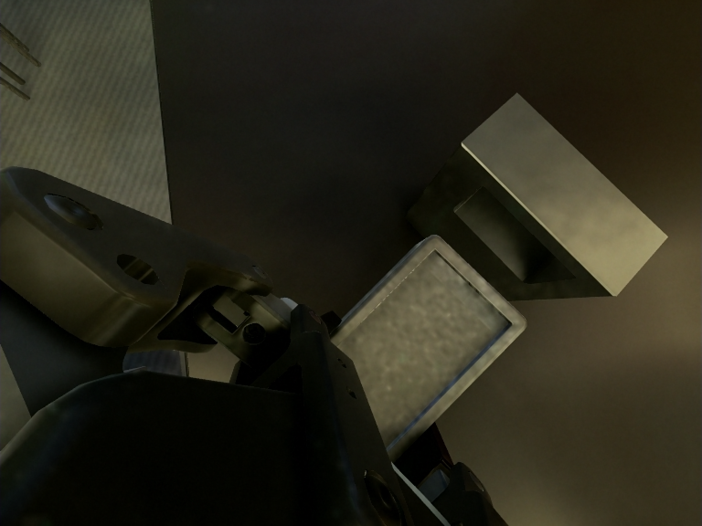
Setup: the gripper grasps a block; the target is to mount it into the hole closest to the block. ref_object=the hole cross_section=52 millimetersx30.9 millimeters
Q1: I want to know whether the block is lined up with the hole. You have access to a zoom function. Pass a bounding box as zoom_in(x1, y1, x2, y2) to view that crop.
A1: zoom_in(240, 126, 640, 526)
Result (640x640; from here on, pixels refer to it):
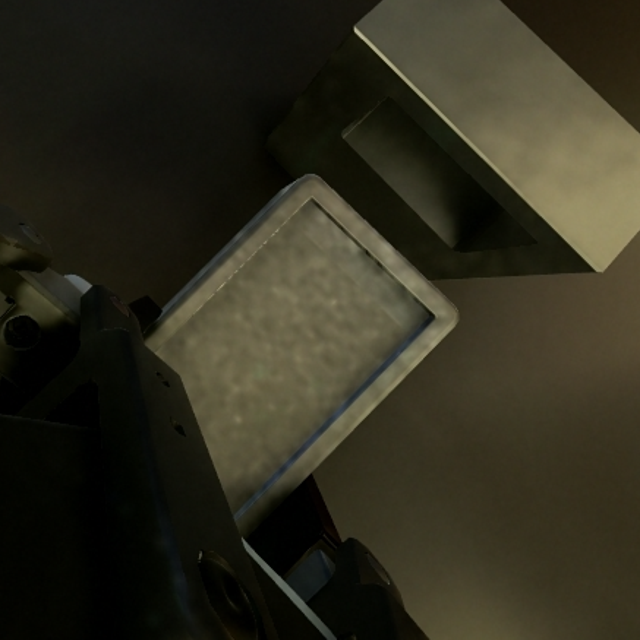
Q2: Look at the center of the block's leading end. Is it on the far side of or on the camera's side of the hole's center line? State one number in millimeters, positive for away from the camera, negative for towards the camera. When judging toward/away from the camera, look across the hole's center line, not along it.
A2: -2.9
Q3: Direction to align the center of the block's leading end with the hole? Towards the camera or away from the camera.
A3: away
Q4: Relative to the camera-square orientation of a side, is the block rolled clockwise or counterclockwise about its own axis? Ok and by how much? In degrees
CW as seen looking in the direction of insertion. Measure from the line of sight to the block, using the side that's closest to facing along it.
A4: clockwise, 13°
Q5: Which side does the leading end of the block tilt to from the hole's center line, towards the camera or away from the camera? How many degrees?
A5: towards, 8°
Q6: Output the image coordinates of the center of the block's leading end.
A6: x=366, y=240
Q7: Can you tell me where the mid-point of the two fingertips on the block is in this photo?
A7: x=196, y=403
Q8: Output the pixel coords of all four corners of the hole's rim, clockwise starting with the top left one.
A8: x=338, y=133, x=388, y=92, x=539, y=243, x=457, y=254
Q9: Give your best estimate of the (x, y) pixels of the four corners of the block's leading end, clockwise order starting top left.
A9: x=289, y=184, x=313, y=167, x=465, y=313, x=409, y=300
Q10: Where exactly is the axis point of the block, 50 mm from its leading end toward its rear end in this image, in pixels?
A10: x=233, y=374
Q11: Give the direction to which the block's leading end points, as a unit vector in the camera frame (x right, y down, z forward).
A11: [0.71, -0.71, 0.02]
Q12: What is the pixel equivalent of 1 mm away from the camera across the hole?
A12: 2.0
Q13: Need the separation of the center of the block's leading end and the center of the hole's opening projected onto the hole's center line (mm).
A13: 26.0 mm
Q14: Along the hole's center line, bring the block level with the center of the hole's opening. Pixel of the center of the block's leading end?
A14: x=429, y=177
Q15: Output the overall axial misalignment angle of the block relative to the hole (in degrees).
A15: 8°
